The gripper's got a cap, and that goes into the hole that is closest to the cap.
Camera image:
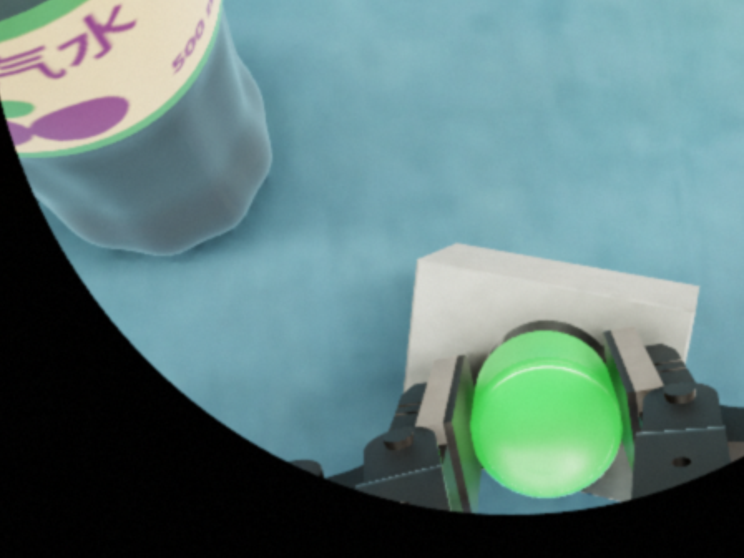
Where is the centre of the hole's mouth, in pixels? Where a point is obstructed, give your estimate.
(549, 388)
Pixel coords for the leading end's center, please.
(544, 396)
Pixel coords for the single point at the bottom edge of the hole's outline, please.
(549, 453)
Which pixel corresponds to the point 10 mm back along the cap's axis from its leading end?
(545, 414)
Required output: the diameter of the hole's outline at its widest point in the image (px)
140
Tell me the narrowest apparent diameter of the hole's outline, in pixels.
129
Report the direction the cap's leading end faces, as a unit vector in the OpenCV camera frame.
[0.01, -0.28, 0.96]
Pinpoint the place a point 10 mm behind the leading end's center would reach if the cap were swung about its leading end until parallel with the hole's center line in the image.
(534, 411)
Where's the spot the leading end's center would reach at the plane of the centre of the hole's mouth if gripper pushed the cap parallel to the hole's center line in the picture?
(550, 387)
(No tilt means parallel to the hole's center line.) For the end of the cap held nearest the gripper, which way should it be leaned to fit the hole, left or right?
left
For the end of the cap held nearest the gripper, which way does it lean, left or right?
right
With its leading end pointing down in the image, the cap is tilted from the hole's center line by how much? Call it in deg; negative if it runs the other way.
-4
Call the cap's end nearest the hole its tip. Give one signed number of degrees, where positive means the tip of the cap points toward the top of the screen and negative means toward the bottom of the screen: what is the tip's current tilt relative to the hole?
4
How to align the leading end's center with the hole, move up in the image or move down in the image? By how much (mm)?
0.2 mm down
